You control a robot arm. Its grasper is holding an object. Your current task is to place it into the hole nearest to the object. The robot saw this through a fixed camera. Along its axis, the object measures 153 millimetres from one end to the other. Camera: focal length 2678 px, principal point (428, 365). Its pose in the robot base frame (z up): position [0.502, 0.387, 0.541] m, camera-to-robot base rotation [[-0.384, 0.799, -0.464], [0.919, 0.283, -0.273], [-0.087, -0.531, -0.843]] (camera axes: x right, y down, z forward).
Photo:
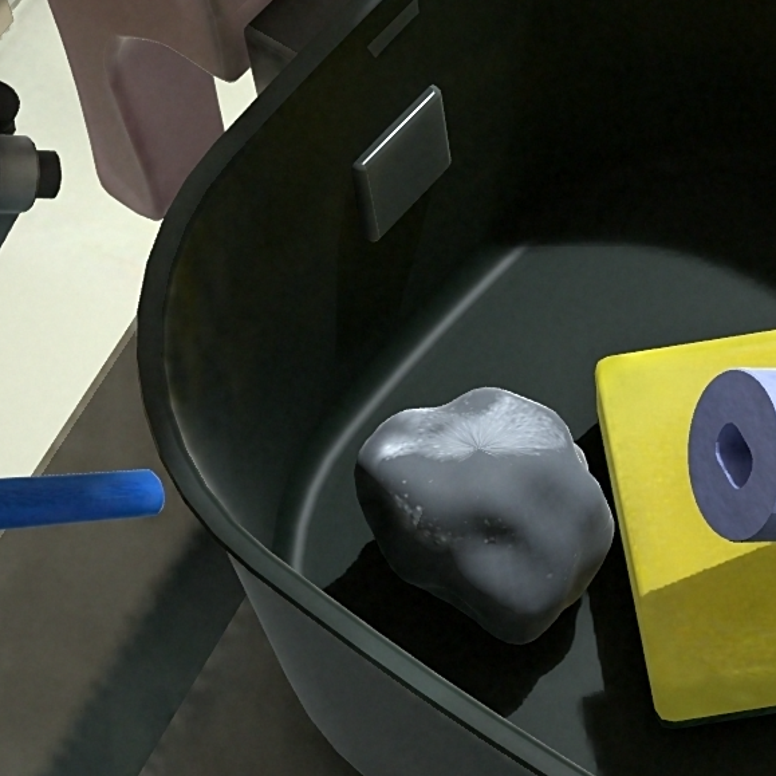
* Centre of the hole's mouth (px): (734, 455)
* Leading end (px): (160, 491)
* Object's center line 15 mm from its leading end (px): (77, 497)
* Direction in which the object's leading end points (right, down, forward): [0.92, -0.05, 0.40]
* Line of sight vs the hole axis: 56 degrees
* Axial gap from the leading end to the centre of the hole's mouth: 0.120 m
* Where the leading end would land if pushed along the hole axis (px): (735, 483)
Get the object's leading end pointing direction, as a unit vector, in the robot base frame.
[-0.58, 0.72, -0.39]
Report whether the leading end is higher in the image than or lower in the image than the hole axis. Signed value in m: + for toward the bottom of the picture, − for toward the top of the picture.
0.006
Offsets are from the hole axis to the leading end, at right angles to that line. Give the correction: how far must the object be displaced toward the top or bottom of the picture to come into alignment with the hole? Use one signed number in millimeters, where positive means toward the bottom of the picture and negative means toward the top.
-6 mm
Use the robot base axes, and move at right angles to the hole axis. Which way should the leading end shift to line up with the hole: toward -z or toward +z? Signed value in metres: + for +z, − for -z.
0.002
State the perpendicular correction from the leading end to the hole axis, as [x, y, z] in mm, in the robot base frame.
[-4.6, -2.0, 2.4]
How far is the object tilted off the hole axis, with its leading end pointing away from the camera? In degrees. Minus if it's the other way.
-4
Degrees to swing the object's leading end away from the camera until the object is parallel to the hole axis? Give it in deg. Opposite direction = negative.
4
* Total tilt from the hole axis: 5 degrees
